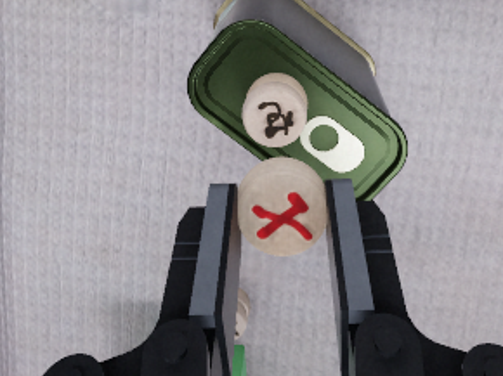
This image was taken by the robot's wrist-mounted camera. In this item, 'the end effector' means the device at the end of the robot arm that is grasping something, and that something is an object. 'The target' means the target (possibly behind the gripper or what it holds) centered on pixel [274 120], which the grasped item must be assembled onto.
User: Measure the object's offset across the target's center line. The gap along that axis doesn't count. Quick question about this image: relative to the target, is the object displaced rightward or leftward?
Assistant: It's displaced rightward.

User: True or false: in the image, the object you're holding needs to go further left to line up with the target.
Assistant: True

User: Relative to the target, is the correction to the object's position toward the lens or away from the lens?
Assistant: Away from the lens

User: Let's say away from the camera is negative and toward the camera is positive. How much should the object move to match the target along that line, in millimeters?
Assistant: -6.0 mm
